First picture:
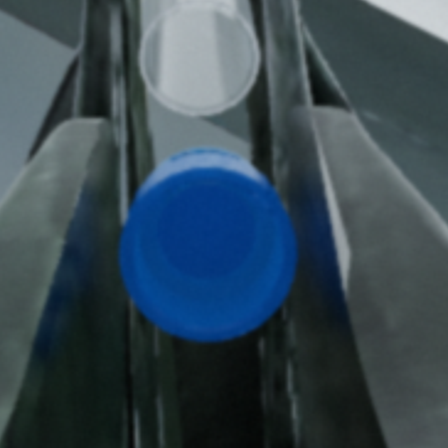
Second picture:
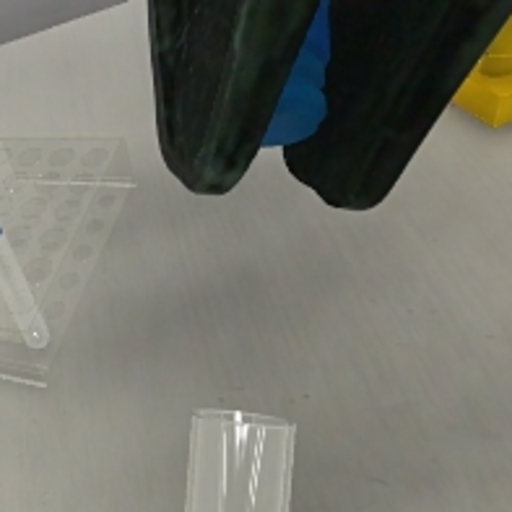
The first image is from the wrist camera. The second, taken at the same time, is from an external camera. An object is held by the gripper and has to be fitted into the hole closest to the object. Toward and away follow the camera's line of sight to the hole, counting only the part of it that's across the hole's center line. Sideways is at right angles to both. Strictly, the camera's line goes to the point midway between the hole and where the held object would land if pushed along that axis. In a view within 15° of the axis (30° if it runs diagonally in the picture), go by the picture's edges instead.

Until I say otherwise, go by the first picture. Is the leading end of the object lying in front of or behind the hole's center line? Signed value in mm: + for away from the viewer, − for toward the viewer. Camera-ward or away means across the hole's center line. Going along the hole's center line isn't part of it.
2.8
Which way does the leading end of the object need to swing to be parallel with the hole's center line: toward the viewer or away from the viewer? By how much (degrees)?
Toward, 10 degrees
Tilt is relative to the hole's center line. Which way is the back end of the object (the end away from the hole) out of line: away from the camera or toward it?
Toward it
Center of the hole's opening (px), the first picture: [199, 58]
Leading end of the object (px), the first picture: [205, 210]
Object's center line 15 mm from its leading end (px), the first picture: [207, 250]
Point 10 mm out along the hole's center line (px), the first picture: [201, 87]
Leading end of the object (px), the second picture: [276, 131]
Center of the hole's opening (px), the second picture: [242, 417]
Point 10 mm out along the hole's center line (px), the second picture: [248, 337]
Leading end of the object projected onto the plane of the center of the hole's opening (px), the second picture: [254, 421]
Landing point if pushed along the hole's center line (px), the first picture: [198, 85]
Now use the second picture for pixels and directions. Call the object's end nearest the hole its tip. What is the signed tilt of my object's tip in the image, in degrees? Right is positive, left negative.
6°
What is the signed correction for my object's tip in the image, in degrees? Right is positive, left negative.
-6°
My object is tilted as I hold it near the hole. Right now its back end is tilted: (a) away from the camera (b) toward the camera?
a
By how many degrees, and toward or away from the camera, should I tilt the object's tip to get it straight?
8 degrees, away from the camera.
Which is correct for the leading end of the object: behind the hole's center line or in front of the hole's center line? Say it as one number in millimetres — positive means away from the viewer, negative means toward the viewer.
-2.5
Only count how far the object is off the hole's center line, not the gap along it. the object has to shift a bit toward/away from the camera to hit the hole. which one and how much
away, 2.5 mm
